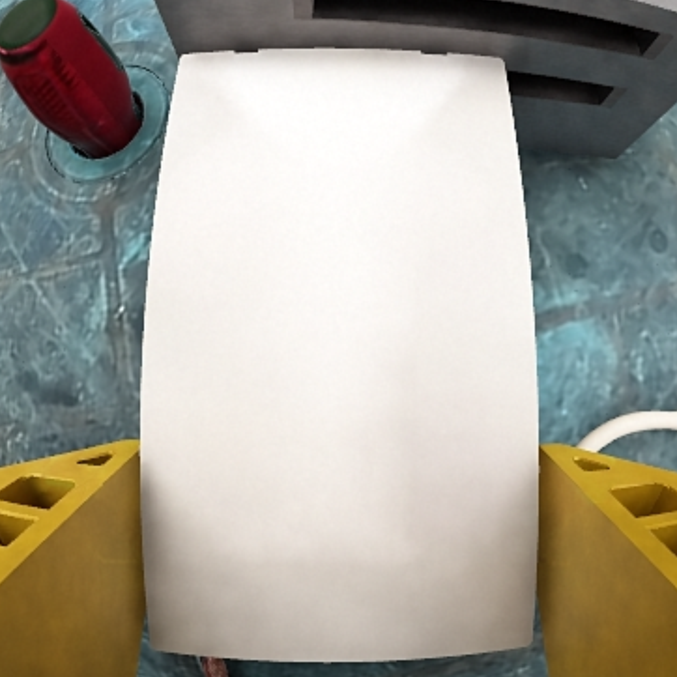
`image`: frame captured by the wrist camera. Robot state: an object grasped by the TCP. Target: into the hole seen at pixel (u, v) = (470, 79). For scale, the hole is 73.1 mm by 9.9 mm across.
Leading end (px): (341, 56)
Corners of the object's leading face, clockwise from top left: (180, 53), (502, 54), (494, 74), (188, 73)
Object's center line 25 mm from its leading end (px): (340, 152)
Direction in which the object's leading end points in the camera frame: [-0.01, -0.98, 0.20]
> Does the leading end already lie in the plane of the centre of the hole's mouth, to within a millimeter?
Yes
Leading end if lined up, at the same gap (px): (470, 78)
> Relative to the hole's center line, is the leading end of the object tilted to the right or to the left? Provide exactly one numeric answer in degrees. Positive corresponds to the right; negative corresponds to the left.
-1
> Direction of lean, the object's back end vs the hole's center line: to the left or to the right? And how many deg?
Right, 1 degree
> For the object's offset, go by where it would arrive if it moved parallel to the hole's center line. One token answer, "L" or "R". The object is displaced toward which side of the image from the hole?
L
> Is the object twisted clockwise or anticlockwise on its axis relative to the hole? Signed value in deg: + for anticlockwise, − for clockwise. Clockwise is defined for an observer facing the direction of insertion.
1
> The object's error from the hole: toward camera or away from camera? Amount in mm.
Toward camera, 10.2 mm.
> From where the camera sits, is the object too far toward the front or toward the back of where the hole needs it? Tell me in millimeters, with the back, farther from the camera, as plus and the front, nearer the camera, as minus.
-10.2 mm
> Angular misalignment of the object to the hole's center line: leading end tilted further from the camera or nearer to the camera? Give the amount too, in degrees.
Further, 1 degree
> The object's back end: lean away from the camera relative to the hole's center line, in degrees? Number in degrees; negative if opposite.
-1
